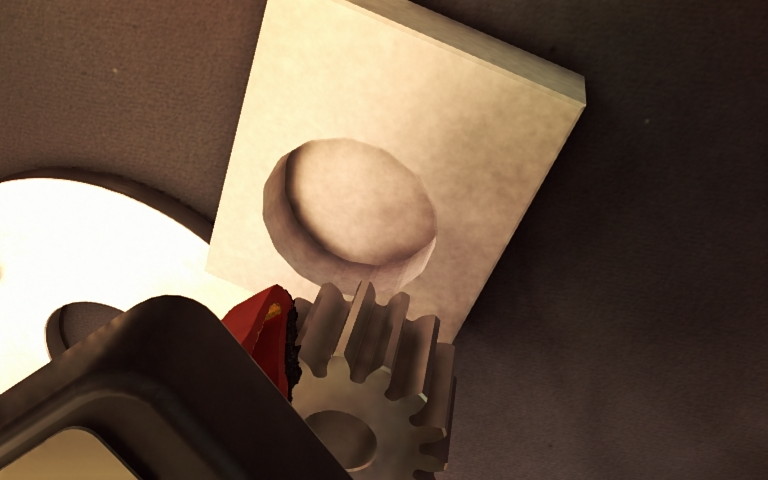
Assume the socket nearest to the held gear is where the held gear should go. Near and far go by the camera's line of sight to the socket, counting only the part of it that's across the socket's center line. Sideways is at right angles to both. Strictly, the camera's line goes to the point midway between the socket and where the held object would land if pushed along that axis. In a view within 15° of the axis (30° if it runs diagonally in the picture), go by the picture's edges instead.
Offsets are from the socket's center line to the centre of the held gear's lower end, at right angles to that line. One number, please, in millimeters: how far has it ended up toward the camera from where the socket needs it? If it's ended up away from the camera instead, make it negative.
-17.0 mm
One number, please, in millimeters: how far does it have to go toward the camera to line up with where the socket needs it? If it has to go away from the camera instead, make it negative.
+17.0 mm
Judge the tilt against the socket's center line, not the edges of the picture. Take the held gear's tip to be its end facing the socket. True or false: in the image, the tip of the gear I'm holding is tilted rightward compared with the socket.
False
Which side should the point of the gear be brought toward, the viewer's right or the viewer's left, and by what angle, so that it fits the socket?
The viewer's right, 2°
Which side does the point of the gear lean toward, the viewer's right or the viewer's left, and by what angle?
The viewer's left, 2°
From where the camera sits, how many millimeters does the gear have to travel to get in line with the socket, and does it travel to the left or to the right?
17.3 mm, to the left
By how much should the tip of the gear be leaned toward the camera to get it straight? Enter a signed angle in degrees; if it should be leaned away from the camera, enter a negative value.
4°
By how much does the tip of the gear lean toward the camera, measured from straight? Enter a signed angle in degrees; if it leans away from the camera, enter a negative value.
-4°
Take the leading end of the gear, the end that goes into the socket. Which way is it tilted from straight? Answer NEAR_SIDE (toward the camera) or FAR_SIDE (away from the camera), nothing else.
FAR_SIDE
